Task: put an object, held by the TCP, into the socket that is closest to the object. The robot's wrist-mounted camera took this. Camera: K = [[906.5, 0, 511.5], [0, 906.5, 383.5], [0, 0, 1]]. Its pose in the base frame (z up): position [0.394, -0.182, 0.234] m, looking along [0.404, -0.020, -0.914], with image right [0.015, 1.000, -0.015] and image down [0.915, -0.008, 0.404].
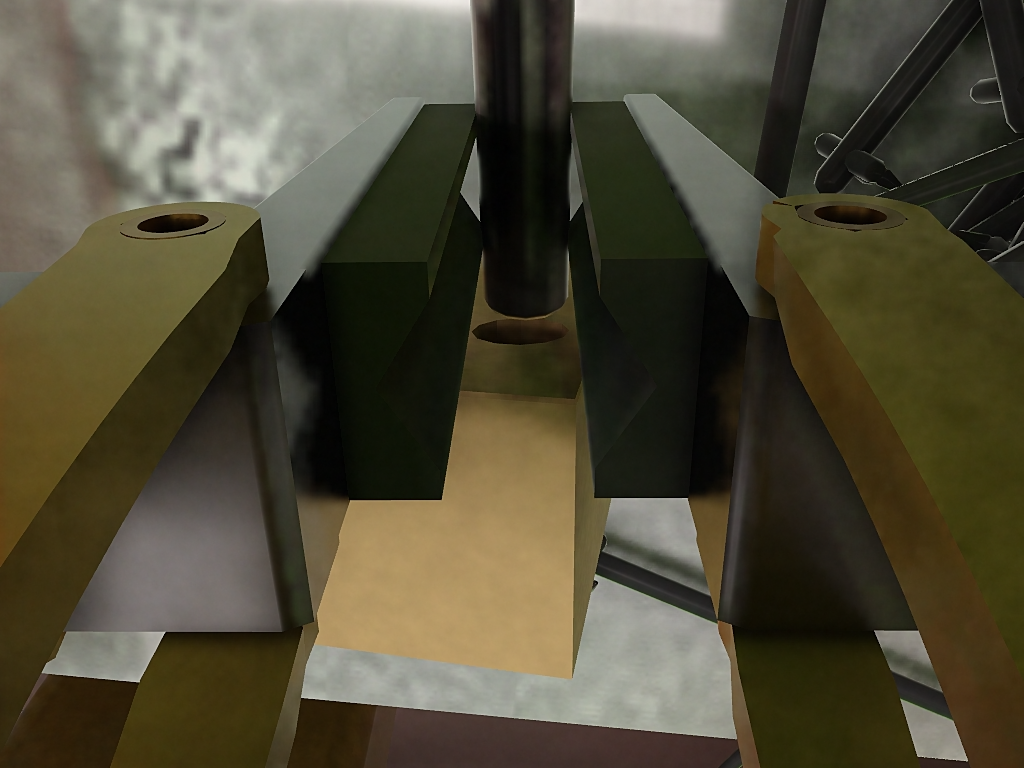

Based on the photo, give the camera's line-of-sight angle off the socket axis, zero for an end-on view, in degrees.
69 degrees
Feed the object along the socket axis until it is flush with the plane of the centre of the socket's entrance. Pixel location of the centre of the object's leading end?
(526, 327)
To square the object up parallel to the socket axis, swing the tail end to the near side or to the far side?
Far side
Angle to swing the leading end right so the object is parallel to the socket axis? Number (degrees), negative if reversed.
0
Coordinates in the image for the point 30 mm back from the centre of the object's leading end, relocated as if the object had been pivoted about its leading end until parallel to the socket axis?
(523, 99)
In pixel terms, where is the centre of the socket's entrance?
(520, 331)
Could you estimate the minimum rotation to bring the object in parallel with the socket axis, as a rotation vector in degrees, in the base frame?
[0, -15, 0]
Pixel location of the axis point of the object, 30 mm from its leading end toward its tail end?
(523, 113)
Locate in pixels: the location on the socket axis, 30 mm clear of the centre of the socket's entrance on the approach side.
(517, 127)
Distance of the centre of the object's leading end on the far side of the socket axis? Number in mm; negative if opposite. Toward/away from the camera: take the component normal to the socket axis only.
2
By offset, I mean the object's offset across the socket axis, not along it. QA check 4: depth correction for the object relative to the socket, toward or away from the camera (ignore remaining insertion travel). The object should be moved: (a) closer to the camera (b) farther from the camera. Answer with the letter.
a
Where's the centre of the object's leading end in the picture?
(525, 305)
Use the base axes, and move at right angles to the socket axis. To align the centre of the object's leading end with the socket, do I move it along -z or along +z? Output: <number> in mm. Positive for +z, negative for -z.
2
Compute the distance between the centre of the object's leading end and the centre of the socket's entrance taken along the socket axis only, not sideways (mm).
4 mm
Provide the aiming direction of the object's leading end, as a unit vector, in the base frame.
[0.97, 0.00, -0.26]
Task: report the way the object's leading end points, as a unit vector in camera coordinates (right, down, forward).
[0.02, 0.78, 0.62]
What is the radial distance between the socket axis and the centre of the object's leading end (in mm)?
2 mm
